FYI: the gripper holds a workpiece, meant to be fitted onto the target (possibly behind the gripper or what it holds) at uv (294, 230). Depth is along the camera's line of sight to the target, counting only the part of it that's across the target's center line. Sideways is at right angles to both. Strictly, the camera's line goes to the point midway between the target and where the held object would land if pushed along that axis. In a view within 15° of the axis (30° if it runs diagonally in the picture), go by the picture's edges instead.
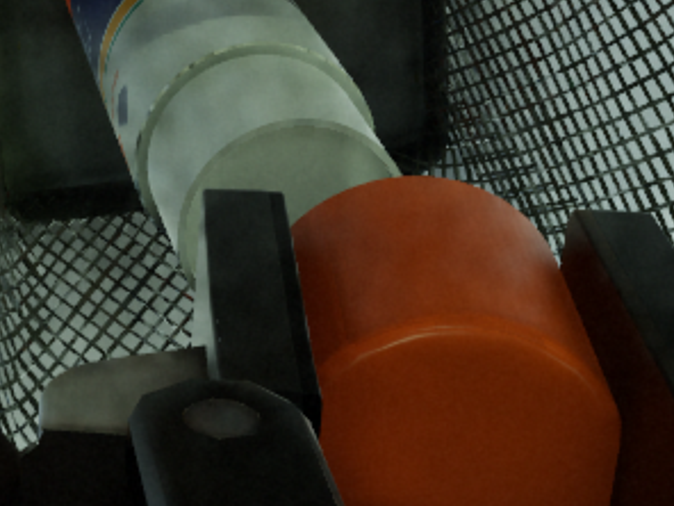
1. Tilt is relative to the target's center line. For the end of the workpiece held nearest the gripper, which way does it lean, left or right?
left

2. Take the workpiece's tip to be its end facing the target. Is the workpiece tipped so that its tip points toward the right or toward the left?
Its tip points toward the right.

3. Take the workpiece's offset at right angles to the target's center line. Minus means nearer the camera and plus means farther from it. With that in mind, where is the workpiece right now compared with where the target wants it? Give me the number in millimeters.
-0.9 mm

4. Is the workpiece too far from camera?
No
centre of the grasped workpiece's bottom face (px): x=406, y=317
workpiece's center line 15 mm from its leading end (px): x=430, y=407
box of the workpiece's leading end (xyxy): [249, 174, 564, 450]
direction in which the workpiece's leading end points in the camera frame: [0.03, -0.39, 0.92]
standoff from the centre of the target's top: 26.3 mm
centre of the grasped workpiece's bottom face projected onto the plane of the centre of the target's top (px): x=334, y=199
